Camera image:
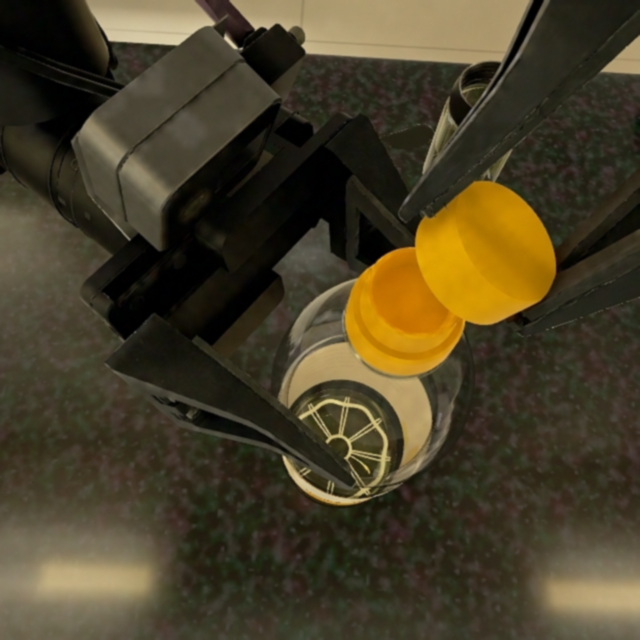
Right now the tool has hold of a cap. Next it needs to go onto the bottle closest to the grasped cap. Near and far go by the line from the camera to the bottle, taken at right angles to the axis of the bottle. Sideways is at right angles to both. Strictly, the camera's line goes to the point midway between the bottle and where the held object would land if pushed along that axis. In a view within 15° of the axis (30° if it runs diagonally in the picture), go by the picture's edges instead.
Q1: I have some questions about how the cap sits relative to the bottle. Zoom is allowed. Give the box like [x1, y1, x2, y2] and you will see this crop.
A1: [260, 140, 540, 420]
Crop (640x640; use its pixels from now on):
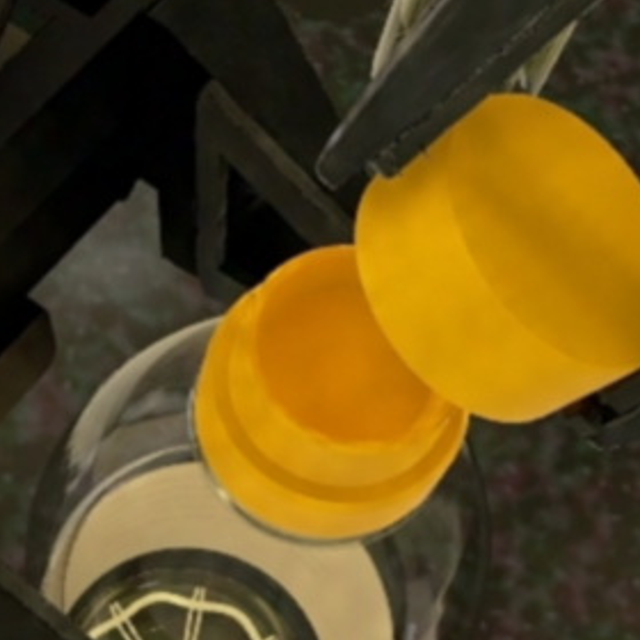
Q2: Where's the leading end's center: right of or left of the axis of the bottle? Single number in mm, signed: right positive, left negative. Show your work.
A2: Leading end at (472, 285), bottle at (357, 344)
Gap along the axis ≈ 12.3 mm
Pushed straight on, it lands at (439, 338)
Its miss has a component of 68.9 px right
Scale that way ≈ 9.38 px/mm
Offset = 68.9 / 9.38 = 7.3 mm
=> 7.3
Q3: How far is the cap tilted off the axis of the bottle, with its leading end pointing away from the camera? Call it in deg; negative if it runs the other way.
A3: -15
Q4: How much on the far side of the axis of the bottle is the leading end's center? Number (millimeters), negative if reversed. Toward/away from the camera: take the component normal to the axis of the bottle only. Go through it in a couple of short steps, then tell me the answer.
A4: Leading end at (472, 285), bottle at (357, 344)
Gap along the axis ≈ 12.3 mm
Pushed straight on, it lands at (439, 338)
Its miss has a component of 44.0 px away from the camera
Scale that way ≈ 8.25 px/mm
Offset = 44.0 / 8.25 = 5.3 mm
=> 5.3
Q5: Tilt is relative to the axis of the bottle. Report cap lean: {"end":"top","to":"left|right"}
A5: {"end":"top","to":"right"}
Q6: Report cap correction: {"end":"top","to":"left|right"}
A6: {"end":"top","to":"left"}
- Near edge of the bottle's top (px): (303, 438)
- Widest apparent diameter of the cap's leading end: 295 px
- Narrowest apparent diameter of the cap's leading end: 191 px
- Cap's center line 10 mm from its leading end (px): (547, 238)
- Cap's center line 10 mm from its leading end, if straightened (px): (504, 234)
